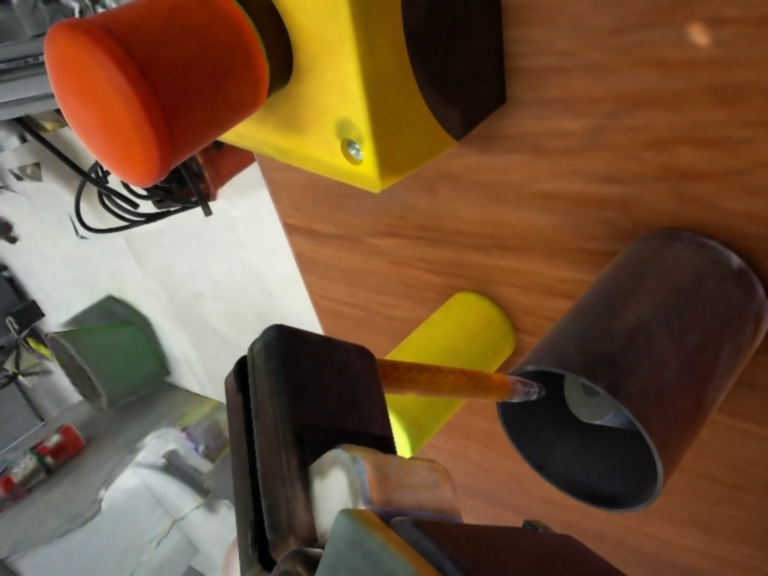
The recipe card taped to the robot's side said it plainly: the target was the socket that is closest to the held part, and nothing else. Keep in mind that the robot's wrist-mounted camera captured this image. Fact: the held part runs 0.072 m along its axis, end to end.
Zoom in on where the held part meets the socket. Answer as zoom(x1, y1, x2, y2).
zoom(420, 250, 670, 500)
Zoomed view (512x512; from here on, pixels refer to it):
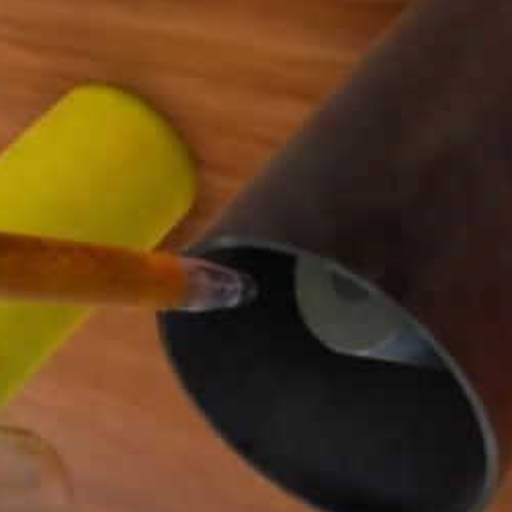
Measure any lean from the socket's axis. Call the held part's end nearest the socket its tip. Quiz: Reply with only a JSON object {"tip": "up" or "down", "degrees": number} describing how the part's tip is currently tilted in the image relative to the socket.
{"tip": "up", "degrees": 3.0}
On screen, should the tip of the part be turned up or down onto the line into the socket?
down
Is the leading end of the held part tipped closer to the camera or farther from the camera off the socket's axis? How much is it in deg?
farther, 5.8 degrees
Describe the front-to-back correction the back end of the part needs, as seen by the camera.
Leaning away from the camera
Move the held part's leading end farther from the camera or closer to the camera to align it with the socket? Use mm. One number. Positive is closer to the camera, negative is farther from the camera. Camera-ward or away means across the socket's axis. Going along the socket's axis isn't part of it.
-4.9
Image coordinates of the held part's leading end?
[244, 289]
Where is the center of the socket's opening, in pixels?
[353, 274]
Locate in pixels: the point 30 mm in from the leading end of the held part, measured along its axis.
[44, 270]
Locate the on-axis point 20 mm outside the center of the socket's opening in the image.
[233, 249]
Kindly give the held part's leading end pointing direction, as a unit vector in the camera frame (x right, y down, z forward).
[0.77, 0.15, 0.62]
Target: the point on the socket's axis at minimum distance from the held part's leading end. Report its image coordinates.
[219, 247]
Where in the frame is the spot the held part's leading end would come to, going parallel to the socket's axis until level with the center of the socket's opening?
[380, 314]
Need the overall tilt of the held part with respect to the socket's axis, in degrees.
6.5 degrees
